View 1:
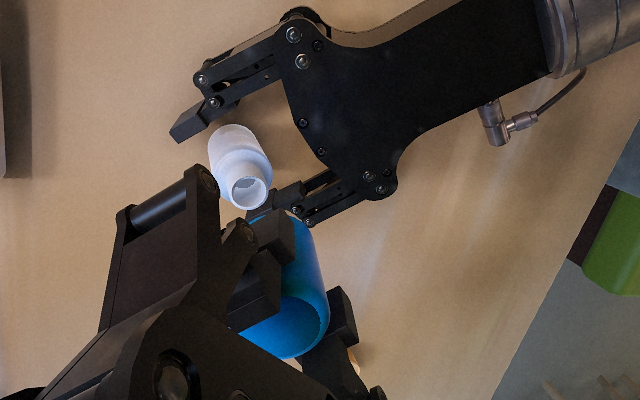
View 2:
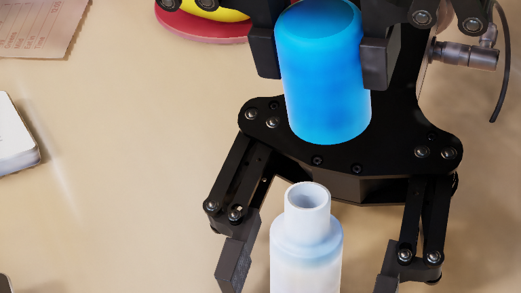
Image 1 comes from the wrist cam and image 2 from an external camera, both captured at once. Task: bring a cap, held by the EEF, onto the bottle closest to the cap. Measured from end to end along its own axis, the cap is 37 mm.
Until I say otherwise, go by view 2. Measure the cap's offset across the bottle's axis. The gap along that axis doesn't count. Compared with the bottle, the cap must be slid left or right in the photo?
Left
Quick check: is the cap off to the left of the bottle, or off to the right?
It's off to the right.
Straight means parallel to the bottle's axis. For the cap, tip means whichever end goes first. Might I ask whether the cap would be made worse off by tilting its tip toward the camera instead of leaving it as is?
No
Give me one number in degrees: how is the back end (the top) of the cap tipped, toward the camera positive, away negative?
+6°
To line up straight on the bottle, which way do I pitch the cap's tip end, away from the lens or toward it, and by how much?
Toward the lens, 6°
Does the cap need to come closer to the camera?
No.
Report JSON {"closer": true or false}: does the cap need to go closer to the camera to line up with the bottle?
{"closer": false}
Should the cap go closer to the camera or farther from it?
Farther
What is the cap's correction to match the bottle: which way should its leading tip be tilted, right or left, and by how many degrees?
Left, 7 degrees
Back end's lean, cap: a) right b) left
b
